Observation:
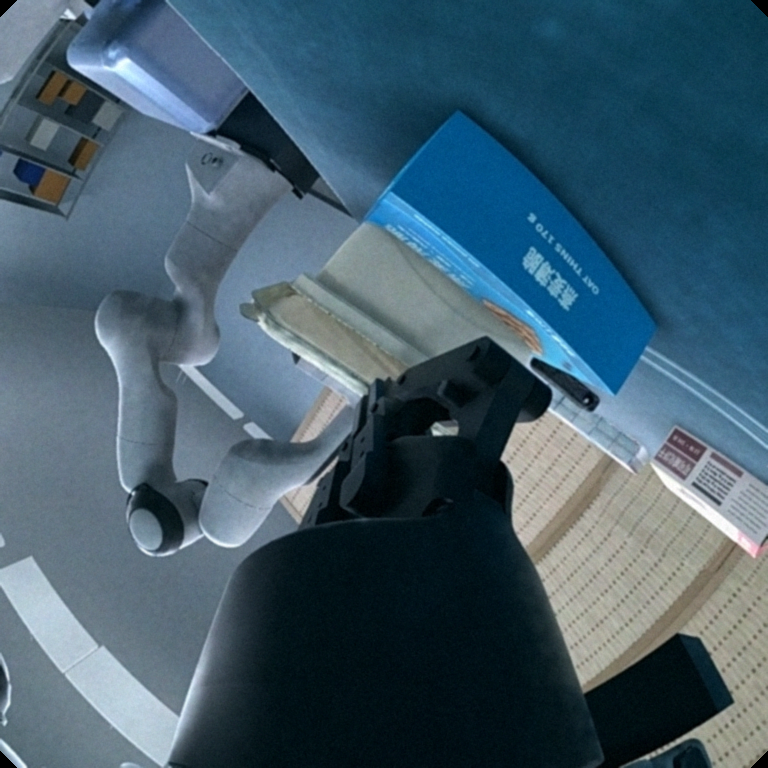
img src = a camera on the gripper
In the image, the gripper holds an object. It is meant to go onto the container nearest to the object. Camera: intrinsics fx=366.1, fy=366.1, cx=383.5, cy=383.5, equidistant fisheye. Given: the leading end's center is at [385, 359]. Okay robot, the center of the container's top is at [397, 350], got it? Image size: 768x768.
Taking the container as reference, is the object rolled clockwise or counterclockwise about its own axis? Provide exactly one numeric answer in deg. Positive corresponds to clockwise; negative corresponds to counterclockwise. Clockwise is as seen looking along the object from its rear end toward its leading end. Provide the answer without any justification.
-6

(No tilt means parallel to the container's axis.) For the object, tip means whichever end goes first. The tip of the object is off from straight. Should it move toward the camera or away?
away

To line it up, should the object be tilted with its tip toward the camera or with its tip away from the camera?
Tilt it 6° with its tip away from the camera.

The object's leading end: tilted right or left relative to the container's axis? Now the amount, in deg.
Right, 1 deg

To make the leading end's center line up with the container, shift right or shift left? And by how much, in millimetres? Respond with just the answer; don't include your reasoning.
Right, 3.5 mm

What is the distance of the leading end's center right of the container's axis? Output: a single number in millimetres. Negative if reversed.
-3.5

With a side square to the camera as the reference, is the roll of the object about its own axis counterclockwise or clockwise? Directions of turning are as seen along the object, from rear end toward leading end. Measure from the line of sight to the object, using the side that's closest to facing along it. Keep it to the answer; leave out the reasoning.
Clockwise

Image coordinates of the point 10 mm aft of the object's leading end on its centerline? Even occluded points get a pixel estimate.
[377, 370]

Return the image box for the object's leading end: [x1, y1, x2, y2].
[237, 277, 513, 475]

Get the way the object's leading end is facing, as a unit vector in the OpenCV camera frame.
[0.58, -0.77, -0.26]

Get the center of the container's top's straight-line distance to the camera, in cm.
26.5 cm

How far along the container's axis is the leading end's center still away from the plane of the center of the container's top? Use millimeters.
8.6 mm

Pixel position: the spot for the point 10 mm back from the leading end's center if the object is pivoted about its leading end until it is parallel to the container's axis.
[377, 371]

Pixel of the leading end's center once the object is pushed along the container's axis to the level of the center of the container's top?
[392, 349]
